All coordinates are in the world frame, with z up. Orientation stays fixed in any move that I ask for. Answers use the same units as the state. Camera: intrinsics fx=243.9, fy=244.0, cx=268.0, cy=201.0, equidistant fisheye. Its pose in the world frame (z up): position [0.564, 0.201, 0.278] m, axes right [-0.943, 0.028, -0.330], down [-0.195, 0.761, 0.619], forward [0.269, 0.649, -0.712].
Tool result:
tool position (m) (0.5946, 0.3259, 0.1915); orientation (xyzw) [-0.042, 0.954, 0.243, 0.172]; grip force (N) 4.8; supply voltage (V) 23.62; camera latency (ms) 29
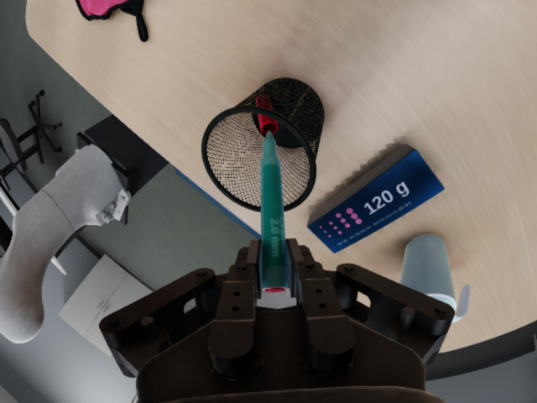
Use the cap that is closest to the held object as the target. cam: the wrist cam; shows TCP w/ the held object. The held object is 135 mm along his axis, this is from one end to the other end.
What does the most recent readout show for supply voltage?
23.62 V
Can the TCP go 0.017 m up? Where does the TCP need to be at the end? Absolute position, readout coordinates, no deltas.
(0.5946, 0.3259, 0.2085)
